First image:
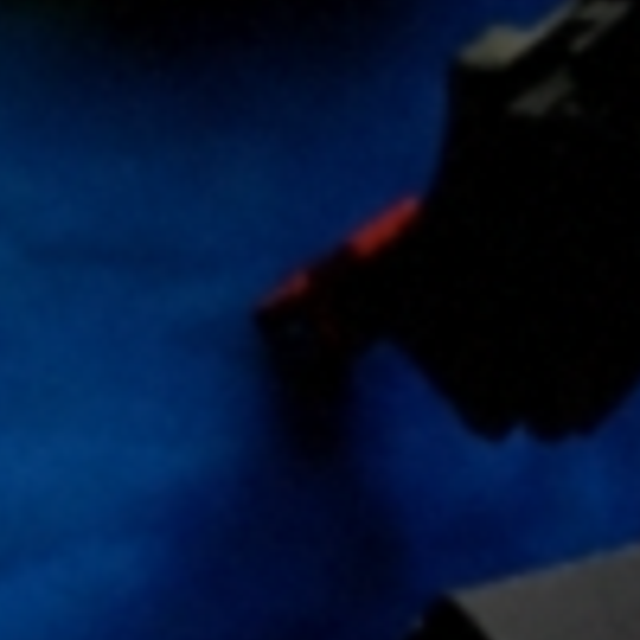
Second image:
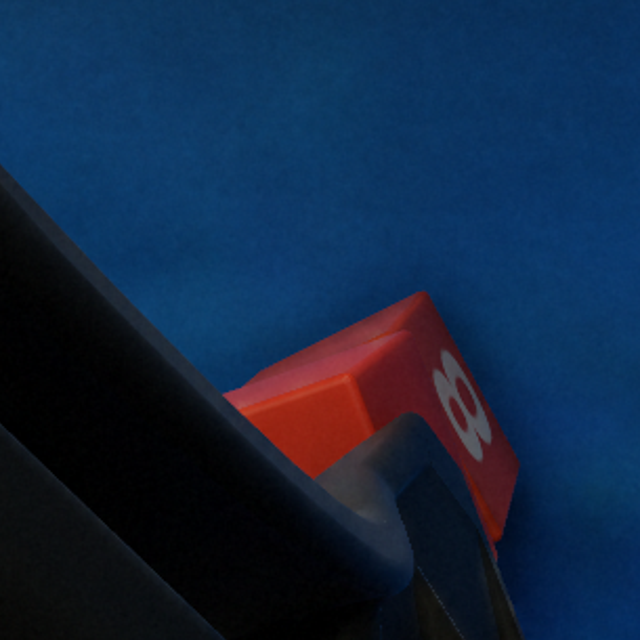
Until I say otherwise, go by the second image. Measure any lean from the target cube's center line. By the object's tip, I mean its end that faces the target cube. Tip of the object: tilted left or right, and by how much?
Right by 3°

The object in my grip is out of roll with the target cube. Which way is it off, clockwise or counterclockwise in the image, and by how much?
Clockwise, by 6°.

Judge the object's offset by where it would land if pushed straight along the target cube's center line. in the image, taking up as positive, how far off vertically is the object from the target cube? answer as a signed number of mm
+2.3 mm

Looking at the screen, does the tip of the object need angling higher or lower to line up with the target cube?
Higher

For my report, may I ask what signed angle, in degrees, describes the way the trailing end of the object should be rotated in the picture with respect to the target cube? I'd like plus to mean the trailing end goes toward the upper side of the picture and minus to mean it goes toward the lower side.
-4°

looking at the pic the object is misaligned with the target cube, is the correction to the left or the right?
to the left

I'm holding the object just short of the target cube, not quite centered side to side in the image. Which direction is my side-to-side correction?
Leftward.
